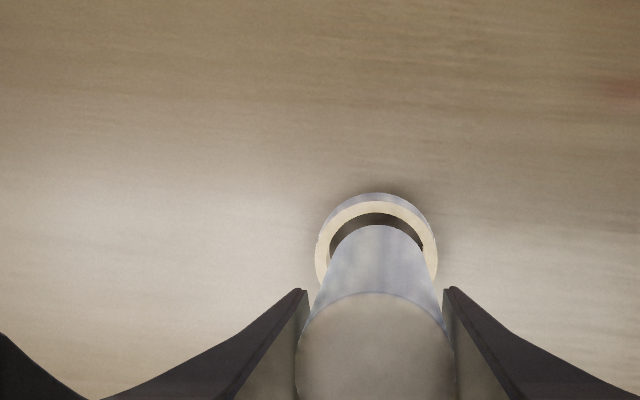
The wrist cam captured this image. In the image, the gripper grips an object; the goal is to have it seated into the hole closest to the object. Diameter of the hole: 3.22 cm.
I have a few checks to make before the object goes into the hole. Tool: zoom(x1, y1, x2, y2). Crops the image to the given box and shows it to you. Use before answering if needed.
zoom(200, 50, 550, 400)
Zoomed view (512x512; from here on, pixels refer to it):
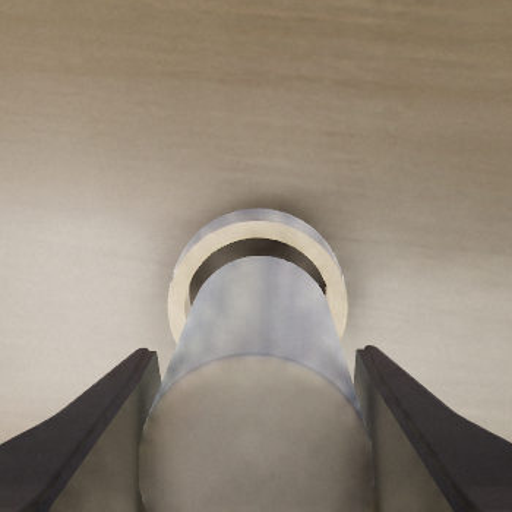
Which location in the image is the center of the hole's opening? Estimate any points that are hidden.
(257, 308)
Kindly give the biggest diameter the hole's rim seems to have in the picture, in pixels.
145 px
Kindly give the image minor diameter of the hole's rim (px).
138 px
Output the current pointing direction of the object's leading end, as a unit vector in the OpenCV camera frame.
[0.09, -0.11, 0.99]
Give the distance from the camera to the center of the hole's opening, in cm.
23.6 cm
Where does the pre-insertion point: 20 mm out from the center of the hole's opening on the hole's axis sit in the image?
(257, 335)
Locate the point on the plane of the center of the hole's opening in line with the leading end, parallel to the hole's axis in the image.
(259, 301)
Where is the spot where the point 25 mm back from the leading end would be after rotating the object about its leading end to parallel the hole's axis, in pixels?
(261, 365)
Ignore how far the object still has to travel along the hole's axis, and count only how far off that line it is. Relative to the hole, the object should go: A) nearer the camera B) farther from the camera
B
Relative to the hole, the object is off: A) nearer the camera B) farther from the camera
A
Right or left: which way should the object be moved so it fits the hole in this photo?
left
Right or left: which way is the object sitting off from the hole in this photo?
right
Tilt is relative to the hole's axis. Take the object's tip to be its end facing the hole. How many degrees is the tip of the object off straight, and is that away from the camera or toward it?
5°, away from the camera
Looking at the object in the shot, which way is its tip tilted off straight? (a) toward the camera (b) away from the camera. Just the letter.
b
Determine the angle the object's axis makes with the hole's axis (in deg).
5°
